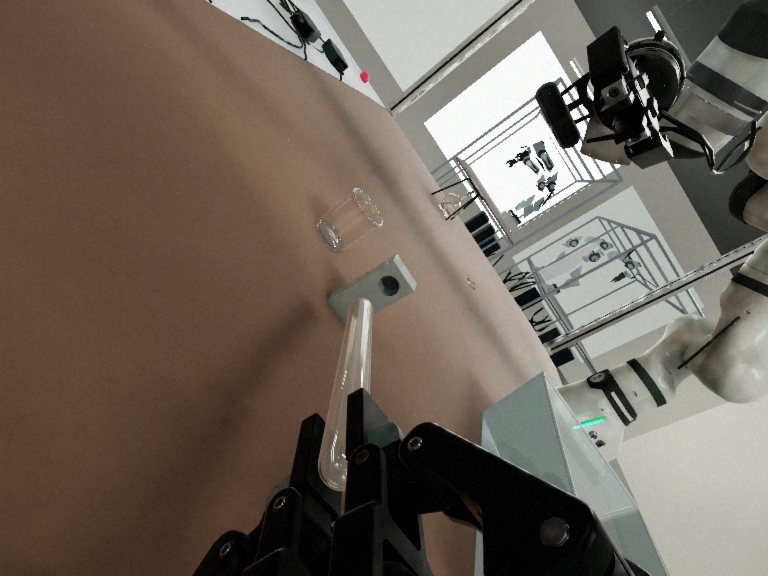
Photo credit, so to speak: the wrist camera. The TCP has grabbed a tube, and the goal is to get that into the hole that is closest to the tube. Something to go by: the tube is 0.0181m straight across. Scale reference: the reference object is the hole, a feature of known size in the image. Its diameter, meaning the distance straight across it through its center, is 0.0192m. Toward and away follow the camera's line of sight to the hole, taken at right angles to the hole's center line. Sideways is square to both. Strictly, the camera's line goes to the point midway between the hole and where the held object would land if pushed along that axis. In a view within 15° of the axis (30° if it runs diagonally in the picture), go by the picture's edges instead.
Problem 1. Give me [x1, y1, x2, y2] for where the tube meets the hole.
[310, 230, 430, 350]
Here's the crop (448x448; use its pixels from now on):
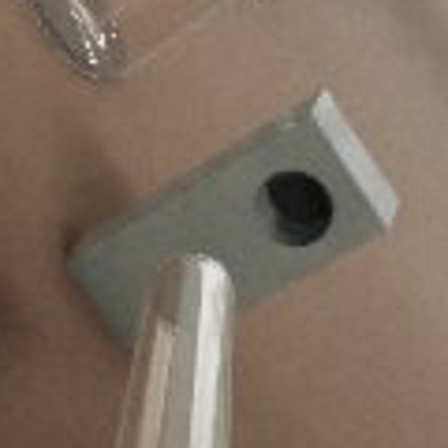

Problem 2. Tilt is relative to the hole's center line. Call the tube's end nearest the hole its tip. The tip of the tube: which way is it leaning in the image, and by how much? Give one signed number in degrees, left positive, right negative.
8°

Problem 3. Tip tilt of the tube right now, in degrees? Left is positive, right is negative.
+8°

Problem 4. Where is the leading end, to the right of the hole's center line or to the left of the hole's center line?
Left

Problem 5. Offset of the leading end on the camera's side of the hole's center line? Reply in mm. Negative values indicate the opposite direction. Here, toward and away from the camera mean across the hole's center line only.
-6

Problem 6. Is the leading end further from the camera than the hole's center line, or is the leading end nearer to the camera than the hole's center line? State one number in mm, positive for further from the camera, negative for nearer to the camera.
6

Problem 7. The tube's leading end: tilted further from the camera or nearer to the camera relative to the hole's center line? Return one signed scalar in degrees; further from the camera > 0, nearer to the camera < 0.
10

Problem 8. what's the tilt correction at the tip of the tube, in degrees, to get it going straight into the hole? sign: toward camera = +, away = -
+10°

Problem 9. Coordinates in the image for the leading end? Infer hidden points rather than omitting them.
(190, 294)

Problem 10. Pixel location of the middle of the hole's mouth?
(293, 209)

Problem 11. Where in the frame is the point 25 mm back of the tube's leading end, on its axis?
(185, 337)

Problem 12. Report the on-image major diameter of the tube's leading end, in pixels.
88

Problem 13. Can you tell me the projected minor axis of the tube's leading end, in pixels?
82

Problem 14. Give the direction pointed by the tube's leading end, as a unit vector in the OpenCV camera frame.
[-0.02, -0.28, 0.96]

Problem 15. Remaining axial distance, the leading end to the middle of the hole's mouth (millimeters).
53 mm

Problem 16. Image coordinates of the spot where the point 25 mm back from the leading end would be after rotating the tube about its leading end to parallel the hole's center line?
(158, 346)

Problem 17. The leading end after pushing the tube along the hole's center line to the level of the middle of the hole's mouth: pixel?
(242, 206)
